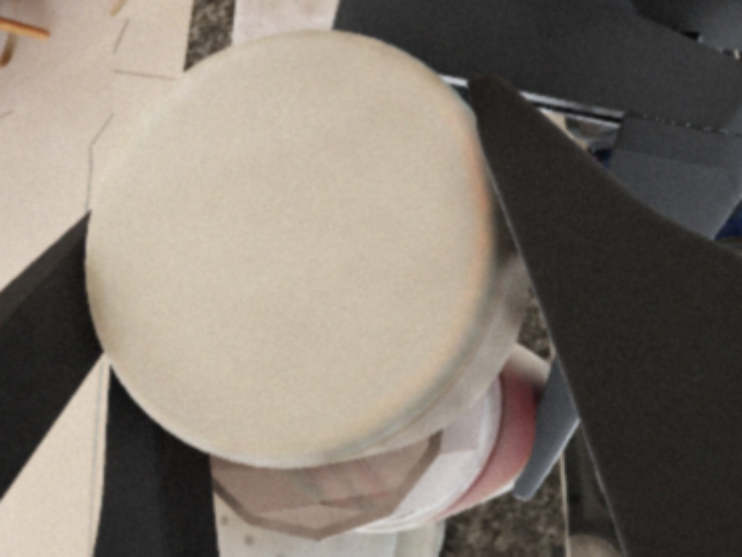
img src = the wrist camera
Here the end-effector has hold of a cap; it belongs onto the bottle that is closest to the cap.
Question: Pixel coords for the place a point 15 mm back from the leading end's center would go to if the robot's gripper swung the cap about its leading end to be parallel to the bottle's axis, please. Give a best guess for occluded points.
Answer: [288, 242]
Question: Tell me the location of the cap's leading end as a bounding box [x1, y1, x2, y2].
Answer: [193, 113, 530, 453]
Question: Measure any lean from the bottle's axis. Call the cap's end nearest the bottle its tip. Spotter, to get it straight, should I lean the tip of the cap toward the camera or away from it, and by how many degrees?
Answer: Toward the camera, 5°
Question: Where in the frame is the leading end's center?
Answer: [348, 277]
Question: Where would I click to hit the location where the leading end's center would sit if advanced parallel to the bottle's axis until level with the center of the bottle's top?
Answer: [363, 285]
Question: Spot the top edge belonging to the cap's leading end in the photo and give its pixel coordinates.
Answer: [402, 116]
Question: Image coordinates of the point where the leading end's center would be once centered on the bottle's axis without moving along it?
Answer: [284, 394]
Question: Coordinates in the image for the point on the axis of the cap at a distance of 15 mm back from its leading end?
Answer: [297, 250]
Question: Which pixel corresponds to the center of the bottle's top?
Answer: [301, 397]
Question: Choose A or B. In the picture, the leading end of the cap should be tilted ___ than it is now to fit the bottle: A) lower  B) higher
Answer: A
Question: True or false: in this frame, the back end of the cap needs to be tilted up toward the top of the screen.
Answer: True
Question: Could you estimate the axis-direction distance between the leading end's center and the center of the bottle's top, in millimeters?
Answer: 4.3 mm
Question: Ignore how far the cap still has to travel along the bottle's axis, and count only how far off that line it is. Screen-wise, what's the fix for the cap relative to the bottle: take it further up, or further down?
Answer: Take it further down on the screen.
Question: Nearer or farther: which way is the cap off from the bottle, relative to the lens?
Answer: Nearer
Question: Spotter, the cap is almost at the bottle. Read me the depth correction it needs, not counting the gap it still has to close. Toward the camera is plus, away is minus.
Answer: -2.5 mm
